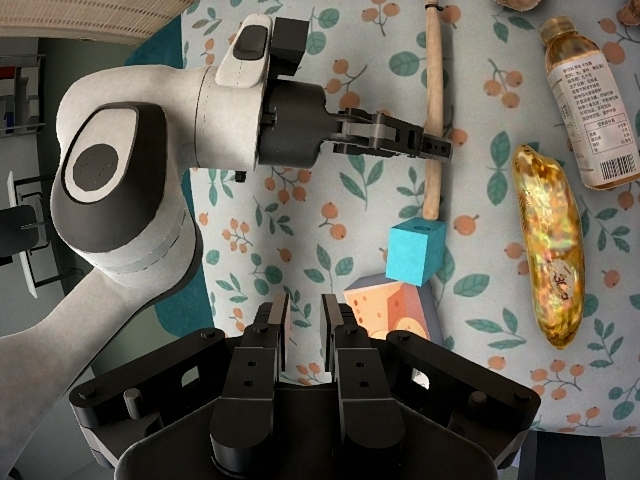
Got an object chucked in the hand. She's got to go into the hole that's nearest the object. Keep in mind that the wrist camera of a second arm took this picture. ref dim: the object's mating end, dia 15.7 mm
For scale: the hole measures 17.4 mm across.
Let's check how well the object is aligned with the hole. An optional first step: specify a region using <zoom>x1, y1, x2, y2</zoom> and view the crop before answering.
<zoom>390, 160, 490, 260</zoom>
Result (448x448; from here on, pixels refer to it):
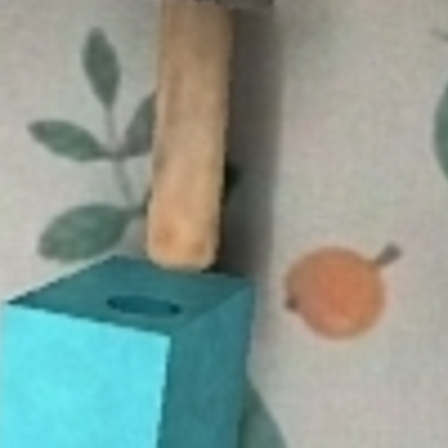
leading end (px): (180, 269)
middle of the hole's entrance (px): (144, 306)
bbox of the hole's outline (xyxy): [106, 296, 182, 316]
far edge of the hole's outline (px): (145, 297)
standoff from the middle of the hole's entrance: 9.0 mm
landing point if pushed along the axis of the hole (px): (175, 309)
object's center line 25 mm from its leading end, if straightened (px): (190, 158)
